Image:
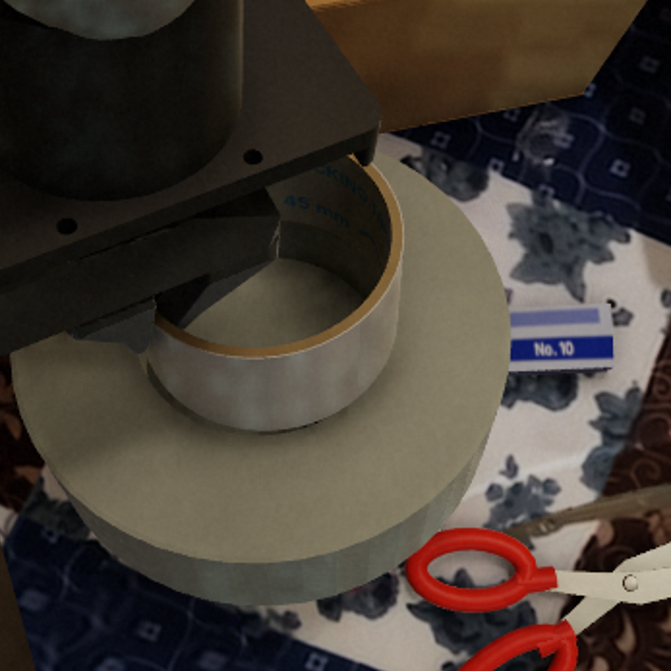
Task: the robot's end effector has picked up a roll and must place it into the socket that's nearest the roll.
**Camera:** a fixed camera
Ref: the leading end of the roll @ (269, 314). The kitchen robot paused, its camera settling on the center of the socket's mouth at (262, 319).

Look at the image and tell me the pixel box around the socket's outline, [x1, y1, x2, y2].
[134, 216, 388, 434]

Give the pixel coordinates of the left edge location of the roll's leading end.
(142, 329)

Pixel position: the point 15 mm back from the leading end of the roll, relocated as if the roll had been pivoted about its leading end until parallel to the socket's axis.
(267, 290)

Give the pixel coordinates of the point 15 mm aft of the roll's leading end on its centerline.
(266, 289)

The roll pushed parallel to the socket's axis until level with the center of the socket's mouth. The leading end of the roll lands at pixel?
(271, 326)

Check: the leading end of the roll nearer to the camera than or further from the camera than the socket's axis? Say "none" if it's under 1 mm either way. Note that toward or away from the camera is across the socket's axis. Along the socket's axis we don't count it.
Nearer

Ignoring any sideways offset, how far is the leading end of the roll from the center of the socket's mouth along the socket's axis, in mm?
8 mm

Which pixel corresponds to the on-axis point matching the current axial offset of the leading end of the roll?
(260, 307)
